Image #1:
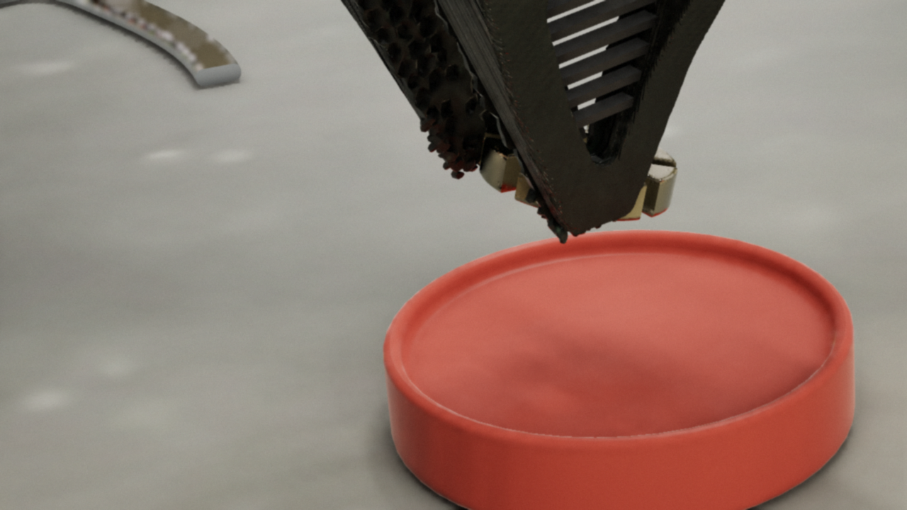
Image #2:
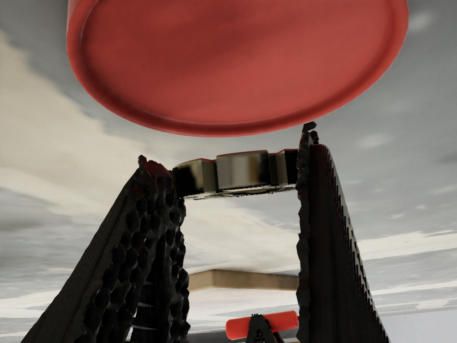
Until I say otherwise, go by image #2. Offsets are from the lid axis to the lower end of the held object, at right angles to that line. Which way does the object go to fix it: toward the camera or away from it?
Away from the camera, 6.5 mm.
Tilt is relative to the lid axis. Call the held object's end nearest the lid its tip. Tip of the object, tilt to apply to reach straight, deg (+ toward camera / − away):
-15°
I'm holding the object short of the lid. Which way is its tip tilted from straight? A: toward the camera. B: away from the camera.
A
